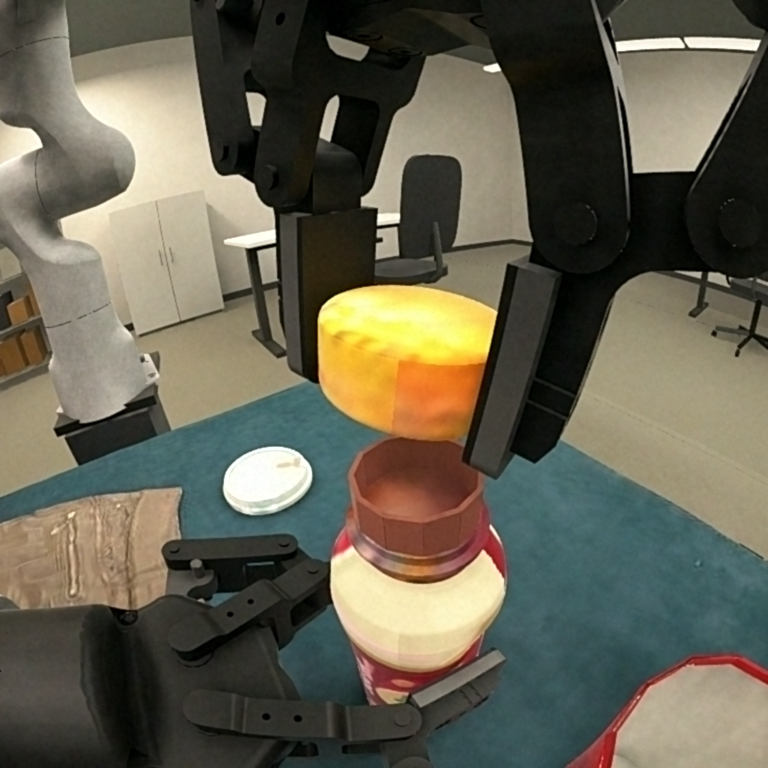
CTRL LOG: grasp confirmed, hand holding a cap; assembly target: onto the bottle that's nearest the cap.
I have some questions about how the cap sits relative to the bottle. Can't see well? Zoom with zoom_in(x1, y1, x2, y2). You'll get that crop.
zoom_in(230, 250, 570, 590)
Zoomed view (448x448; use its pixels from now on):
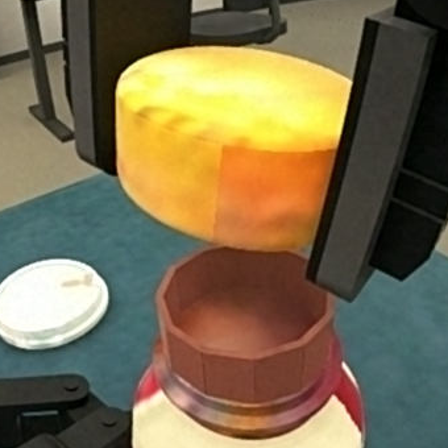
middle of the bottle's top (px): (245, 290)
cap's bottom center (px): (241, 178)
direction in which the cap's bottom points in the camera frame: [-0.07, 0.84, 0.53]
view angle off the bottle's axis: 49°
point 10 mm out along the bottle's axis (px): (244, 246)
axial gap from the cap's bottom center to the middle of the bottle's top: 23.1 mm
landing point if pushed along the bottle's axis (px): (246, 289)
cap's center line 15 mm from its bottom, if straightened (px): (237, 88)
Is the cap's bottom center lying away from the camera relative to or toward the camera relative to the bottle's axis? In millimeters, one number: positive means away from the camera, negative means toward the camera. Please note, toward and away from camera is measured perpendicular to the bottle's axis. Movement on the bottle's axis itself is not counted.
0.4
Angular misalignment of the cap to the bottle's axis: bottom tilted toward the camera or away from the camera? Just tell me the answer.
away
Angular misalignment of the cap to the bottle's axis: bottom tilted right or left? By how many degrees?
left, 9°
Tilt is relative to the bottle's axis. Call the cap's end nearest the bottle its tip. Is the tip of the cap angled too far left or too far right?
Too far left
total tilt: 9°
